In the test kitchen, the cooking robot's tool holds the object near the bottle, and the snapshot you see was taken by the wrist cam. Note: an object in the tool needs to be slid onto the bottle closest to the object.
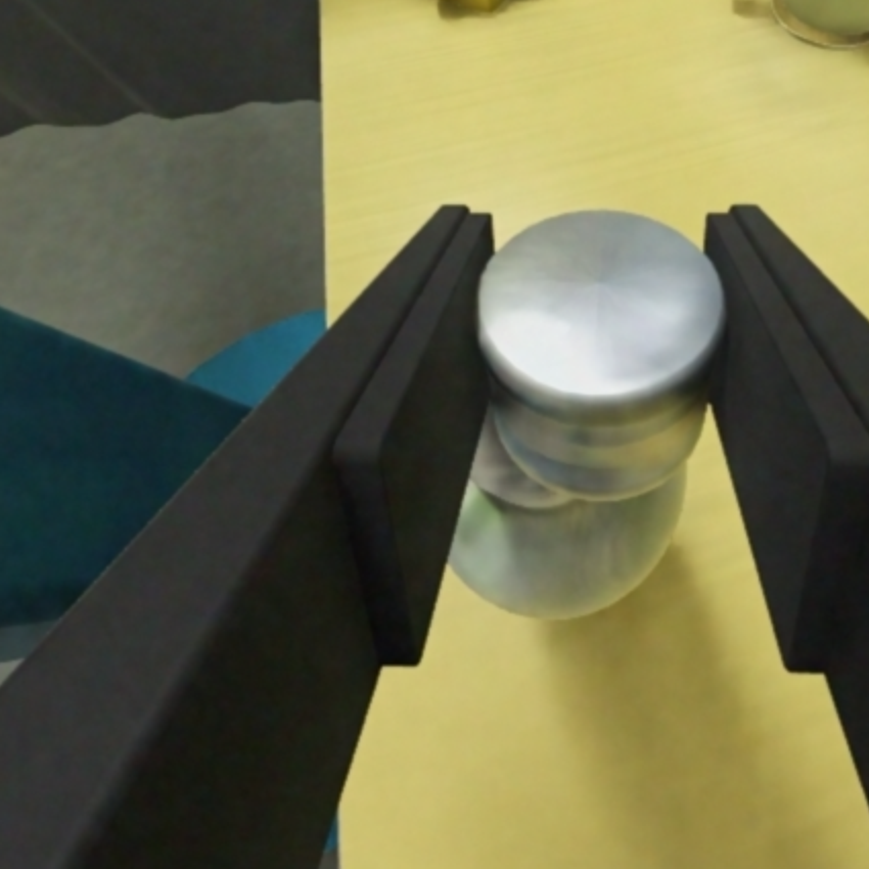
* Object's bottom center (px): (599, 395)
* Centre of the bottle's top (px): (528, 398)
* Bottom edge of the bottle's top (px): (523, 499)
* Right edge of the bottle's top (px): (617, 398)
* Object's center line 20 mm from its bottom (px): (599, 297)
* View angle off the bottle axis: 14.2 degrees

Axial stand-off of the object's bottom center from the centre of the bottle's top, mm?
Hard to tell from nearly end-on: probably 6 to 17 mm. A side view would settle it.
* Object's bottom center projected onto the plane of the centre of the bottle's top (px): (598, 407)
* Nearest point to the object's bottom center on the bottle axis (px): (522, 385)

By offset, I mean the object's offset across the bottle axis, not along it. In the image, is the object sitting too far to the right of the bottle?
Yes

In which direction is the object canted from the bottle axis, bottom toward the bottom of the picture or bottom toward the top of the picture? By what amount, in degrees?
Down, 19.9 degrees

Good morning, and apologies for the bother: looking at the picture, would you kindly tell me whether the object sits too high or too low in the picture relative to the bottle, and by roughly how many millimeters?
Too low, by 1.4 mm
